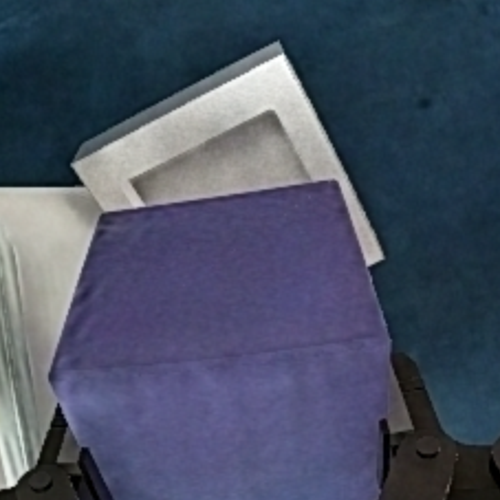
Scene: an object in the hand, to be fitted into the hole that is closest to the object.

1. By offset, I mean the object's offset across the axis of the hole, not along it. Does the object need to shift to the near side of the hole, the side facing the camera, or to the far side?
far

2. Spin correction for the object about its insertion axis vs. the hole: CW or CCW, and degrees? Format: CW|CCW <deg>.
CCW 19

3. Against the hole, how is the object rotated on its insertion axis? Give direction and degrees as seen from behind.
Clockwise 19°

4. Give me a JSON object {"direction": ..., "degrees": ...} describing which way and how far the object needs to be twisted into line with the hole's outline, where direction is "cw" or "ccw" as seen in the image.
{"direction": "ccw", "degrees": 19}
